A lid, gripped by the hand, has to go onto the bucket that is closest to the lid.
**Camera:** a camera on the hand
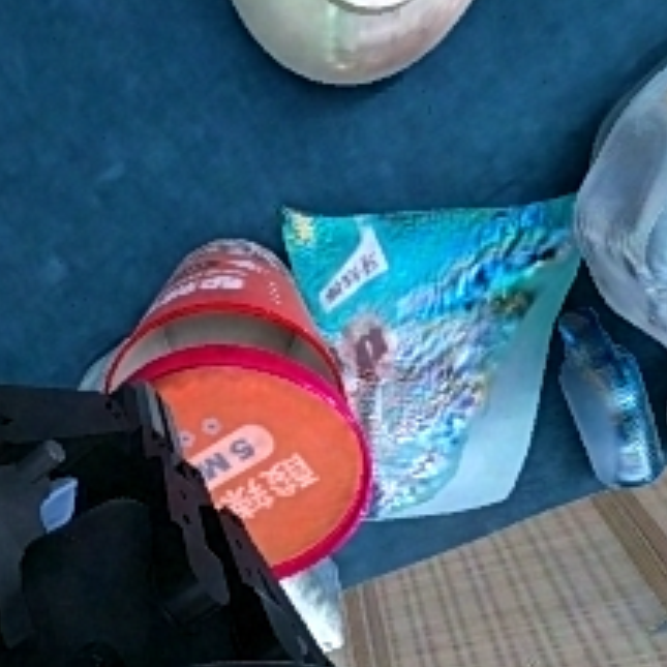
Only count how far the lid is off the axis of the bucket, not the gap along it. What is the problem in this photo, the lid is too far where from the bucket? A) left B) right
B
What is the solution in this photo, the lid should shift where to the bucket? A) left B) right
A
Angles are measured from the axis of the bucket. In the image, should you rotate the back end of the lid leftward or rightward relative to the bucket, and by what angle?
Leftward, 7°
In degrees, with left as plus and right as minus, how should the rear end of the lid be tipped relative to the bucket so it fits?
+7°
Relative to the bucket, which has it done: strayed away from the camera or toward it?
away
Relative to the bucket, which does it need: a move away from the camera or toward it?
toward
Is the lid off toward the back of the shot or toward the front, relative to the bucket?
Toward the back
